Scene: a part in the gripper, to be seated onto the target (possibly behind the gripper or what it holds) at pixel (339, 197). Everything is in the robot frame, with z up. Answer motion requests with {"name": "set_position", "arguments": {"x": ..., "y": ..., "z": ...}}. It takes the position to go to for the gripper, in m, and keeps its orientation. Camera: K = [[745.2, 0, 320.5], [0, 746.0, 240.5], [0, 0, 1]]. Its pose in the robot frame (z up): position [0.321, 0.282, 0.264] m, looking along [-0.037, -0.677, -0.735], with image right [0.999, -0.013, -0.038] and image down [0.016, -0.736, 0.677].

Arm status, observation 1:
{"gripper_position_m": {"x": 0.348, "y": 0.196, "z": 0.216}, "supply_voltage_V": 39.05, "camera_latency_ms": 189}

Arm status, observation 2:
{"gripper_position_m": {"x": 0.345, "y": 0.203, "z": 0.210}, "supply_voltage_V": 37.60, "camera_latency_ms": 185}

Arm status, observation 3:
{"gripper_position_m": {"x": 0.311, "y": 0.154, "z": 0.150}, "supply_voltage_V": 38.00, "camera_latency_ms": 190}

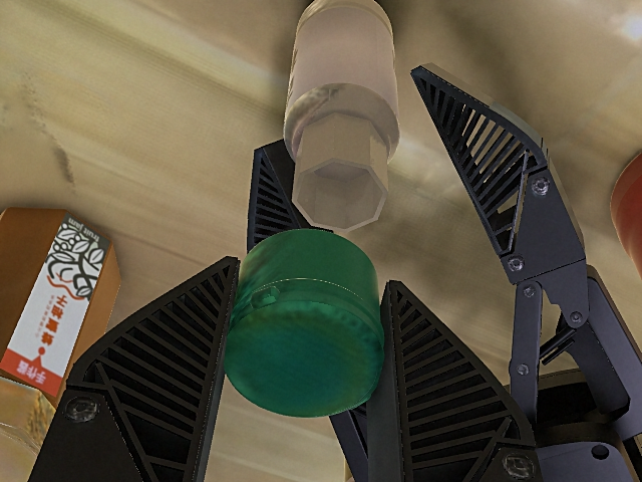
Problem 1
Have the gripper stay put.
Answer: {"name": "set_position", "arguments": {"x": 0.311, "y": 0.154, "z": 0.150}}
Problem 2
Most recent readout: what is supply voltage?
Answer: 38.00 V
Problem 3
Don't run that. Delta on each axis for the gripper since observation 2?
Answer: {"x": -0.034, "y": -0.049, "z": -0.060}
